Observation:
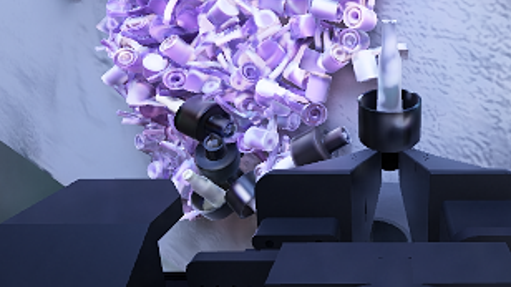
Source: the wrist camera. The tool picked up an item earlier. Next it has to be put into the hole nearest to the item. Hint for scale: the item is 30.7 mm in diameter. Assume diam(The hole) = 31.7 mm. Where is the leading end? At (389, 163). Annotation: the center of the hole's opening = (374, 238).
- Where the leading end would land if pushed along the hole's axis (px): (383, 220)
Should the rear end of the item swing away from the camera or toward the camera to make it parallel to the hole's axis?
Away
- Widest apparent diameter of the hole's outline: 68 px
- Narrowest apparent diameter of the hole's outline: 42 px
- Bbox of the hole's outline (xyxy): [339, 219, 407, 262]
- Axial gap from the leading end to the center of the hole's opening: 30.0 mm
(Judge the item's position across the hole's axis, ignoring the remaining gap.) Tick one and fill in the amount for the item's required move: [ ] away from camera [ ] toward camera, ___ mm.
Toward camera, 16.5 mm
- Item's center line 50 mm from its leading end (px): (389, 69)
